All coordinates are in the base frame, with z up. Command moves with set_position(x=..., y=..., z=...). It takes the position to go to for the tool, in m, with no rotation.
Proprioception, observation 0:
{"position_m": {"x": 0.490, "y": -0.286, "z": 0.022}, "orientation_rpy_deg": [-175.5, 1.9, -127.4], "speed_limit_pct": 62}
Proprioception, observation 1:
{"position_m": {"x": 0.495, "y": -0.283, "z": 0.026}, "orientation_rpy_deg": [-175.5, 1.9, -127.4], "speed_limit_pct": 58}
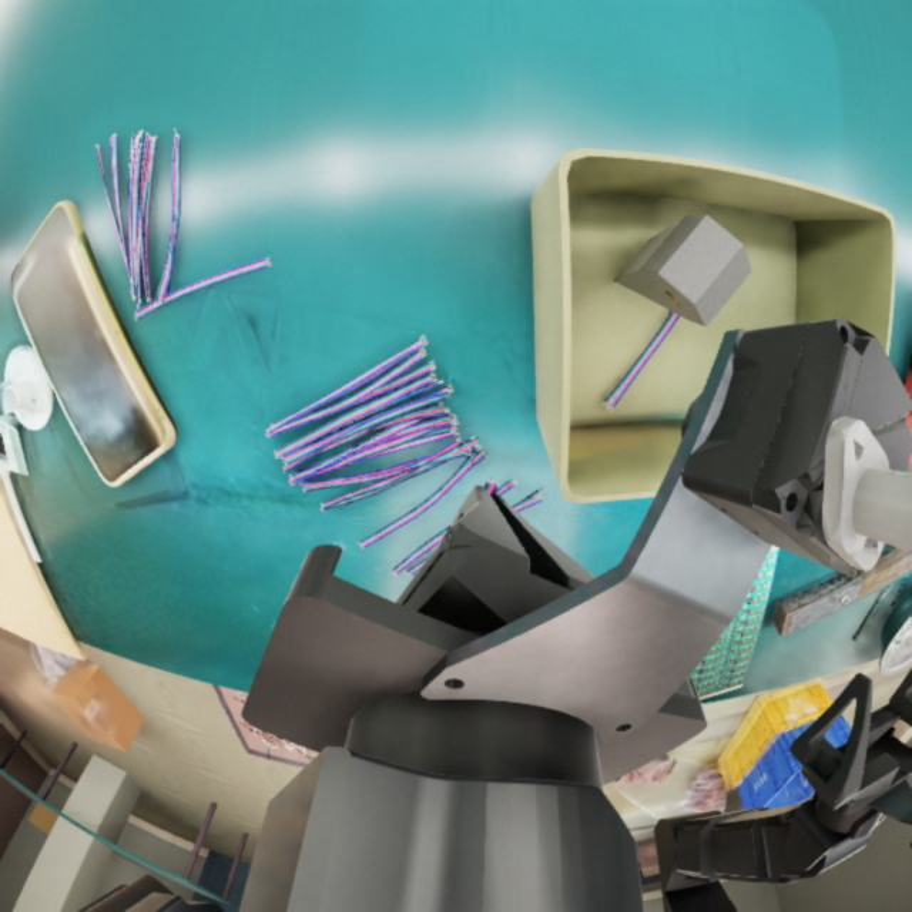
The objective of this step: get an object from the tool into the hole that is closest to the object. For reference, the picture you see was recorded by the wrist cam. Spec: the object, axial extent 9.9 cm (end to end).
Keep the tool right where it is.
set_position(x=0.495, y=-0.283, z=0.026)
